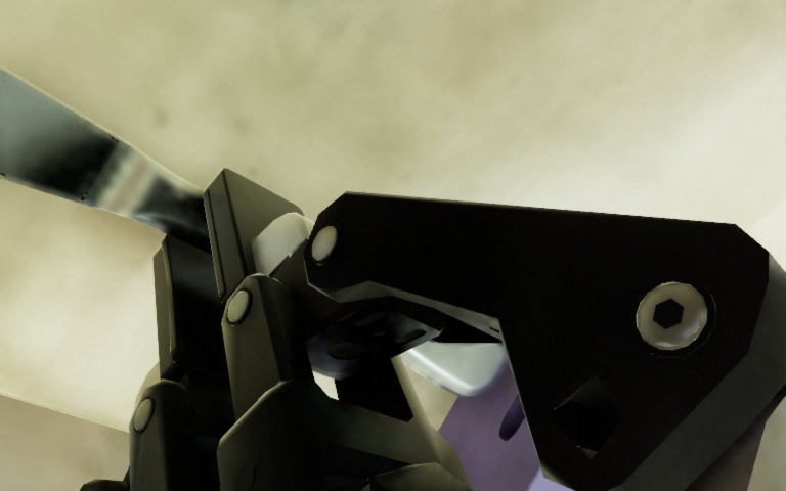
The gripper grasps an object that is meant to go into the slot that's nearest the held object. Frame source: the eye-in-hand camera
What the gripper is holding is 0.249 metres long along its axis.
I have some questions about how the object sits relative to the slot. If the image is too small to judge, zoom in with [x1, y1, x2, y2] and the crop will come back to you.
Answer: [410, 280, 610, 480]
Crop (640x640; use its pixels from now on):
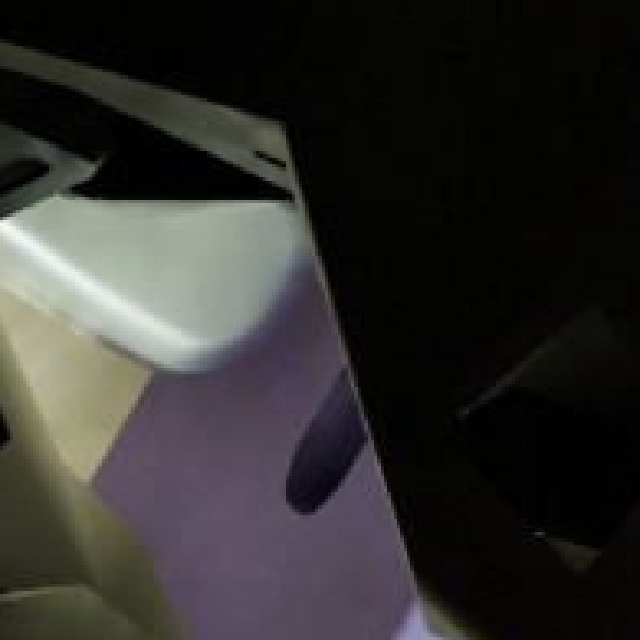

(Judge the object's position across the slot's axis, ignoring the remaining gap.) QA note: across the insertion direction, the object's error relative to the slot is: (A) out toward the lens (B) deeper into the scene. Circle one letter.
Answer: B

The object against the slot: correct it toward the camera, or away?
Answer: toward the camera

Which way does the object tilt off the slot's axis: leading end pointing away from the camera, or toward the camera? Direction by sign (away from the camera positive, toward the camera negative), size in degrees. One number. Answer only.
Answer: +2

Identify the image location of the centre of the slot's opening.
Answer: (360, 394)

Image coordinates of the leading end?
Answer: (292, 288)

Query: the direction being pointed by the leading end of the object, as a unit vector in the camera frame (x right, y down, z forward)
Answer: [0.70, 0.41, 0.58]

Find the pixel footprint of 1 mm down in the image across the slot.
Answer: 10.4

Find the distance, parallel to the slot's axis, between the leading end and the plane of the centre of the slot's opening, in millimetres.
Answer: 10.5 mm

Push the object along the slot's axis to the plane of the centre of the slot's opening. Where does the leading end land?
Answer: (358, 322)

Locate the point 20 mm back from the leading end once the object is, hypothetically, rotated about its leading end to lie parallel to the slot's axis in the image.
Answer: (155, 217)
